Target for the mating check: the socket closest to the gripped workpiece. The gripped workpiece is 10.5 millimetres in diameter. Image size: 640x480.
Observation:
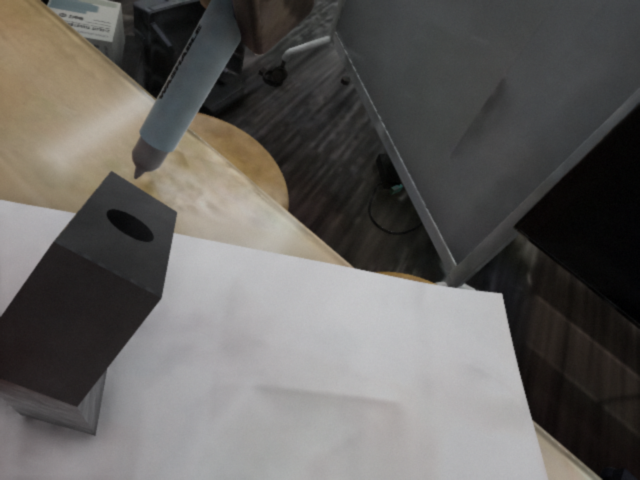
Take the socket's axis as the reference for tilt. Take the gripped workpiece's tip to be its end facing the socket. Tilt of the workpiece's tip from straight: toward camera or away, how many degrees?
Away, 15°
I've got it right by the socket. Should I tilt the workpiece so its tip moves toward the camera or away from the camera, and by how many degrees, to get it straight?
Tip toward the camera, 15°
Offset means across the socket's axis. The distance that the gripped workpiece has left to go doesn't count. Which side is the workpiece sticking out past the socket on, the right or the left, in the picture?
left
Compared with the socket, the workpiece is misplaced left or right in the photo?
Left
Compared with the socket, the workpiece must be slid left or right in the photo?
Right
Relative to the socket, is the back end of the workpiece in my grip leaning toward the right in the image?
No
